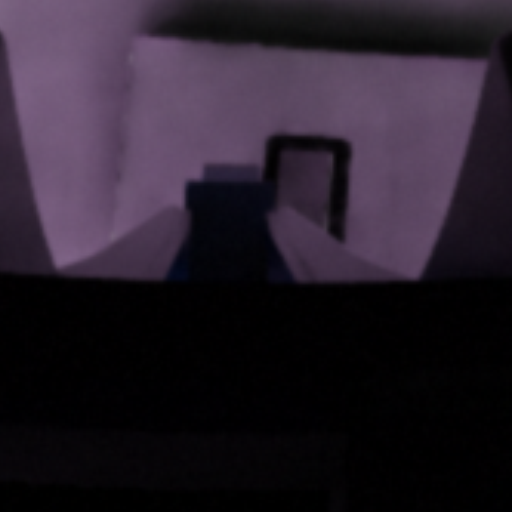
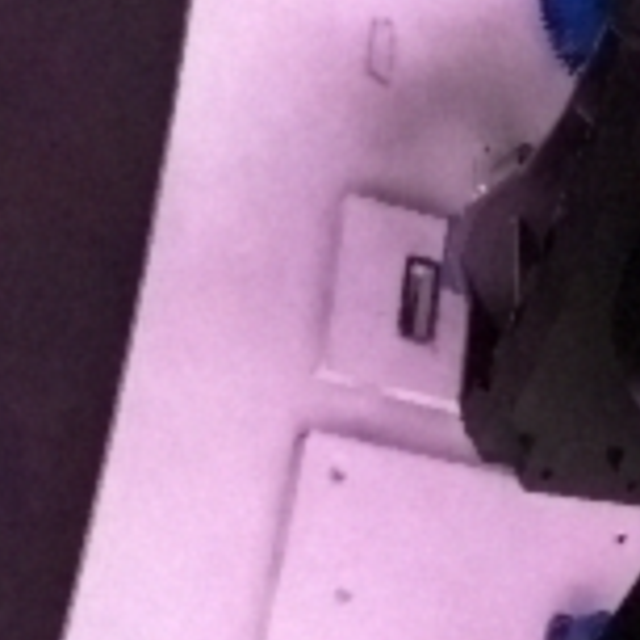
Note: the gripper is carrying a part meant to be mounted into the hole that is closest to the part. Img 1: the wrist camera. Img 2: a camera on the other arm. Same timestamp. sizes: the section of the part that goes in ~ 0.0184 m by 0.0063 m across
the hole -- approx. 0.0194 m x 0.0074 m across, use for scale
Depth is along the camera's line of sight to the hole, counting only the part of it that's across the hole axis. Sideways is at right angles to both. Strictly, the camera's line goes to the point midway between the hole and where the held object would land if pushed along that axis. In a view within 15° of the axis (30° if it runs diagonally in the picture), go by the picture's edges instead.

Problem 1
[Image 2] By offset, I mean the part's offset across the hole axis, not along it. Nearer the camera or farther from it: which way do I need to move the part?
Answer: Farther from it.
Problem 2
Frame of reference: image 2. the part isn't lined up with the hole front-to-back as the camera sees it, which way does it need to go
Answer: back, away from the camera
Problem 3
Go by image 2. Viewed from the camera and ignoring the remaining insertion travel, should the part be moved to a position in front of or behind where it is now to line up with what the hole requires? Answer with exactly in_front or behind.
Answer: behind
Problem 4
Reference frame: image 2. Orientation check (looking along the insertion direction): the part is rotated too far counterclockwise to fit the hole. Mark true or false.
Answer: True
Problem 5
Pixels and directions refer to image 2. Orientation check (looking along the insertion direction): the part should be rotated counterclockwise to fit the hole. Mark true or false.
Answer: False
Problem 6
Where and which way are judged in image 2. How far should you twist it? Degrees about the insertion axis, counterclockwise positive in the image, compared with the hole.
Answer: -4
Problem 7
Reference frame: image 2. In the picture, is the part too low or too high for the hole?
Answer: It's too high in the picture.
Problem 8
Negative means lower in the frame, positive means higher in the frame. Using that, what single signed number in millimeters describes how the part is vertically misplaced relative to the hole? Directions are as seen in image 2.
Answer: +6 mm
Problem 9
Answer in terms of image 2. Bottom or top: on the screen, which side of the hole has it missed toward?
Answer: top
